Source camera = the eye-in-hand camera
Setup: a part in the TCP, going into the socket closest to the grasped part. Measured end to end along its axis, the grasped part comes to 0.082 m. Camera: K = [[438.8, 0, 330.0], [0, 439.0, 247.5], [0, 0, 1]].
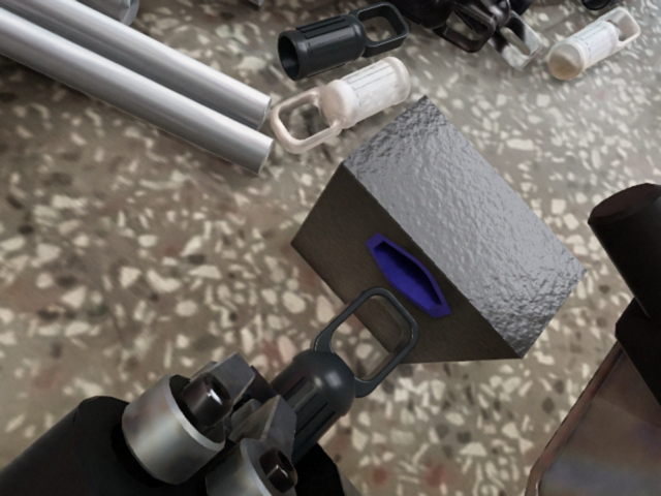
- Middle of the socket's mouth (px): (406, 276)
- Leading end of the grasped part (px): (399, 306)
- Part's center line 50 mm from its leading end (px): (303, 401)
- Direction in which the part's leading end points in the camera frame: [0.72, -0.62, 0.30]
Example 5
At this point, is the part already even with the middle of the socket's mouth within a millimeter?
No
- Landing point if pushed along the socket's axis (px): (409, 295)
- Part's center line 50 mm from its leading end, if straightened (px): (306, 404)
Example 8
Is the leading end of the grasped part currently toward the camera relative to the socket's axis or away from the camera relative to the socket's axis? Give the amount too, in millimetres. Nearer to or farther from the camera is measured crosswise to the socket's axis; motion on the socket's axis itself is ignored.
Away, 11 mm
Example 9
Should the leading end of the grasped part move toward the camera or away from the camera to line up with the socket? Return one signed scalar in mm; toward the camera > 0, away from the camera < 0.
11
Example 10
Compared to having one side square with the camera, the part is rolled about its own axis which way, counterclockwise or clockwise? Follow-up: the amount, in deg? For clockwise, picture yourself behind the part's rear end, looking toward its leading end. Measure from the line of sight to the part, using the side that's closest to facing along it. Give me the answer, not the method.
Clockwise, 11°
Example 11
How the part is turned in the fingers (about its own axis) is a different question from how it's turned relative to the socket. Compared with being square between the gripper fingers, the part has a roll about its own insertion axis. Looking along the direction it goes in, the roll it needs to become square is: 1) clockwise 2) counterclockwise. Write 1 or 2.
1
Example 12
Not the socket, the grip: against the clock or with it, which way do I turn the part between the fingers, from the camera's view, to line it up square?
with
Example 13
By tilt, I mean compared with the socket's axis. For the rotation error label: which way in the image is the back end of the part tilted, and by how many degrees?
Left, 2°
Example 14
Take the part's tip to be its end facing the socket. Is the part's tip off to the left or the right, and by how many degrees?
The right, 2°
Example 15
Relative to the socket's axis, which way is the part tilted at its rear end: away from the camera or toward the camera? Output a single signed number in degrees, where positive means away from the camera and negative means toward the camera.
4
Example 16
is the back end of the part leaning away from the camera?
yes
